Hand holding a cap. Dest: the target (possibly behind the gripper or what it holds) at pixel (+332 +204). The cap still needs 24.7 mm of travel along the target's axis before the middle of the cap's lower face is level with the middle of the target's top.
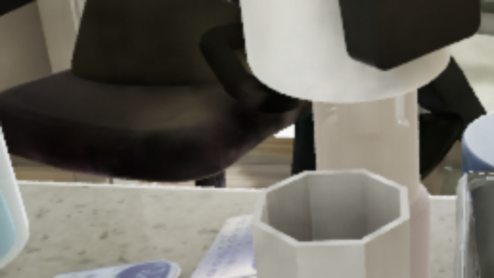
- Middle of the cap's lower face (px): [352, 62]
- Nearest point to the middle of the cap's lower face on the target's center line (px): [325, 75]
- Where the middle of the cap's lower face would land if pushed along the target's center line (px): [357, 186]

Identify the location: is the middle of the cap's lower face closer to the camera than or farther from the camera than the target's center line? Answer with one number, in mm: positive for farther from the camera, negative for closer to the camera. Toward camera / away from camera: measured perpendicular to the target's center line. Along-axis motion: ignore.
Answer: +6

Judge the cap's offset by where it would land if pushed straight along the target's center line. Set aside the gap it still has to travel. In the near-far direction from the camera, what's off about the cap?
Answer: It's too far from the camera.

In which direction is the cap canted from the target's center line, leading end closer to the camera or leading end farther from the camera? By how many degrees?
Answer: Farther, 3°

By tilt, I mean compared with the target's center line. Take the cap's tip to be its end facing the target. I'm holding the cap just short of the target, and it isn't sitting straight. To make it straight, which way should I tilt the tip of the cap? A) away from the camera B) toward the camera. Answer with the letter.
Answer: B

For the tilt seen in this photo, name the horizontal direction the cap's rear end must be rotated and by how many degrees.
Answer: Right, 2°

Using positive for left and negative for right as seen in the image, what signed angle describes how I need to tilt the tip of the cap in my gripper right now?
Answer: 2°
